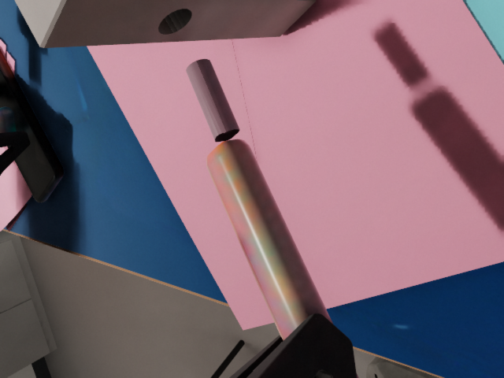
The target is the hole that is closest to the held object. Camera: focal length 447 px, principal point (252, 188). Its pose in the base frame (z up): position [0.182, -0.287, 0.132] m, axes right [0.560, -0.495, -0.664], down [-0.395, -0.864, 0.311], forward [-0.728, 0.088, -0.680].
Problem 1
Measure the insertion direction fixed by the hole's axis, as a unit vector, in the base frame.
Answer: [0.00, 1.00, 0.00]

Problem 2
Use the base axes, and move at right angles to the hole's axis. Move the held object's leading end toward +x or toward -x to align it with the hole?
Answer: +x

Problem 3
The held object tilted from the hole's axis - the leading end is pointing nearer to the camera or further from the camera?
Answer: Further

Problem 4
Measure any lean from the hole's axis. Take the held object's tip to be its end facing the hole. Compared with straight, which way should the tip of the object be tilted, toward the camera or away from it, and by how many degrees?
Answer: Toward the camera, 7°

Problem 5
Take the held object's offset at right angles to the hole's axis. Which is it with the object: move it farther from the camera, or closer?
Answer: Move it closer to the camera, 7 mm.

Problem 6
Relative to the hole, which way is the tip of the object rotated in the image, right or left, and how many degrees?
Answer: Right, 5 degrees

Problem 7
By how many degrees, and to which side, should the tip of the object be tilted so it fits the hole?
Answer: 5° to the left

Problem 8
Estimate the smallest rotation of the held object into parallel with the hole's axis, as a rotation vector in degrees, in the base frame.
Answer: [9, 0, -1]

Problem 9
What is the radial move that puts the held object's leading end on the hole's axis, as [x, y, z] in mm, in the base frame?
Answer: [5.7, 0.0, 4.7]
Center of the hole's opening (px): (175, 21)
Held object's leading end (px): (198, 66)
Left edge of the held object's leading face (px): (186, 72)
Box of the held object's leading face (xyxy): [185, 58, 210, 74]
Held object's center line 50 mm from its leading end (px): (259, 201)
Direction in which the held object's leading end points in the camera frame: [-0.40, -0.89, 0.21]
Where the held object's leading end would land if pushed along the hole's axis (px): (178, 32)
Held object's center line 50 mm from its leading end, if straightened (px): (273, 196)
